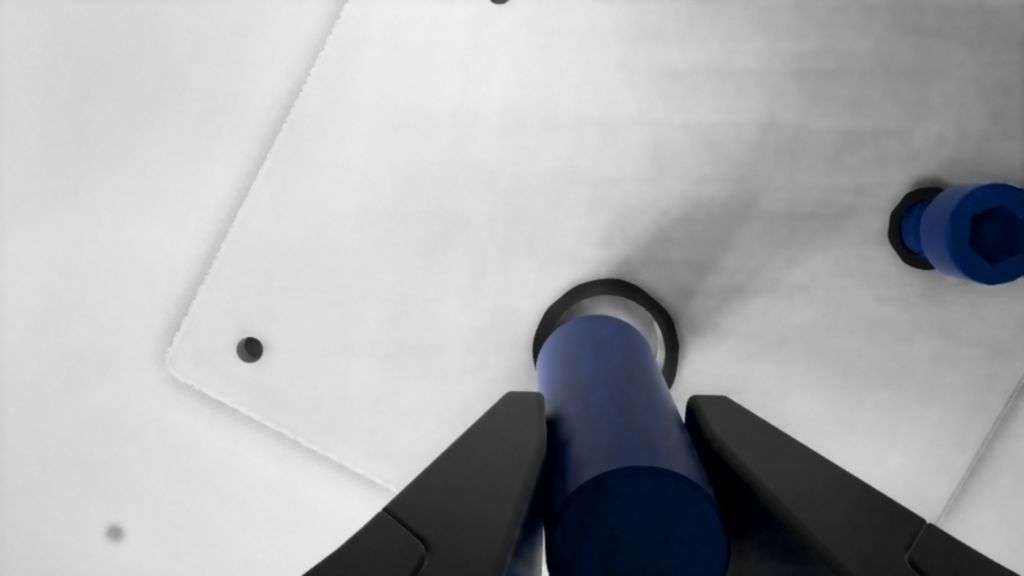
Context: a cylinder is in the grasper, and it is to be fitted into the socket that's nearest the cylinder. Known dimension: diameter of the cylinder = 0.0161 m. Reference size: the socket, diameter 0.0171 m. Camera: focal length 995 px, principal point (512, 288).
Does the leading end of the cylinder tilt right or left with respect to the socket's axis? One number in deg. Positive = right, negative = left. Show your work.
Leading end at (595, 371)
30 mm back along its center line: (616, 462)
If it were straight, that would be at (621, 423)
The difference has a component of 4.0 px left
At about 9.49 px/mm, that's 4.0 / 9.49 = 0.4 mm
Its back end leans asin(0.4 / 30) = 1° that way, so its leading end points right
=> 1

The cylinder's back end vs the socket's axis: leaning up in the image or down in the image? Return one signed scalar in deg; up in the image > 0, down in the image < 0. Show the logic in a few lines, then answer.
Leading end at (595, 371)
30 mm back along its center line: (616, 462)
If it were straight, that would be at (621, 423)
The difference has a component of 39.2 px down in the image
At about 9.31 px/mm, that's 39.2 / 9.31 = 4.2 mm
Its back end leans asin(4.2 / 30) = 8° that way, so its leading end points up in the image
=> -8

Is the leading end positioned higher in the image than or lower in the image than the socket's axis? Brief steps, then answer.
Leading end at (595, 371), socket at (606, 354)
Gap along the axis ≈ 8.7 mm
Pushed straight in, it lands at (589, 360)
Its miss has a component of 5.9 px down in the image
Scale that way ≈ 6.89 px/mm
Offset = 5.9 / 6.89 = 0.9 mm
=> Lower
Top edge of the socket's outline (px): (606, 294)
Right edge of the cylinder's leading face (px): (655, 371)
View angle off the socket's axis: 11°
